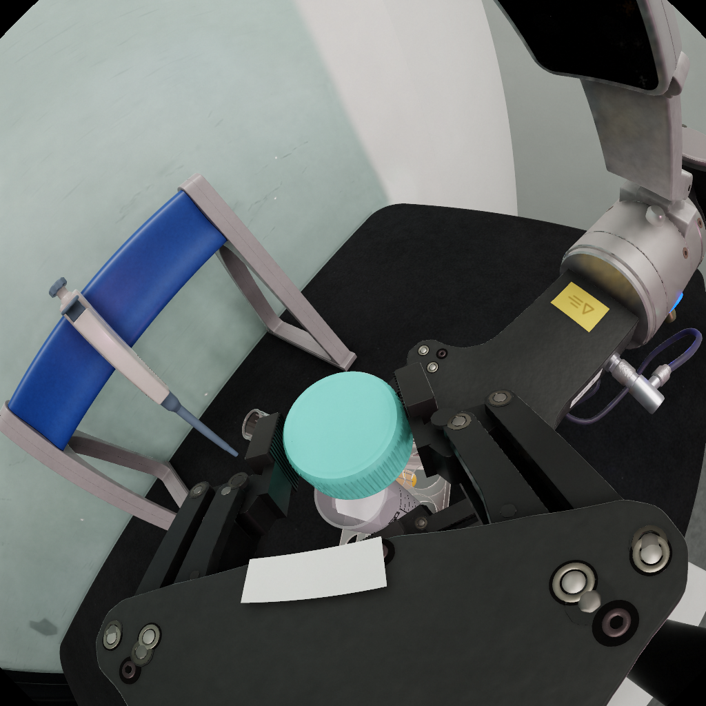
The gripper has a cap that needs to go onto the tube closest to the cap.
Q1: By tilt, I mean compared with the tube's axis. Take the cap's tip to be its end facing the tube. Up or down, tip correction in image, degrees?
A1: Up 4°

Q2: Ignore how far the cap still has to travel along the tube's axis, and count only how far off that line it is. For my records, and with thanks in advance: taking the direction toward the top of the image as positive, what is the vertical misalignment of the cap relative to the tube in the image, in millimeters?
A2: +8 mm
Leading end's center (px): (354,442)
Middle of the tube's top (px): (349,490)
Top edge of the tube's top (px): (349,453)
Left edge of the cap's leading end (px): (300,448)
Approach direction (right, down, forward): [0.35, 0.56, 0.75]
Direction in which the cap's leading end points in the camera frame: [0.31, 0.62, 0.72]
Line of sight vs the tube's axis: 24°
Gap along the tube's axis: 25 mm
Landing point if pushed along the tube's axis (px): (378,465)
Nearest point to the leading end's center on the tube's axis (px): (318,473)
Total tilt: 4°
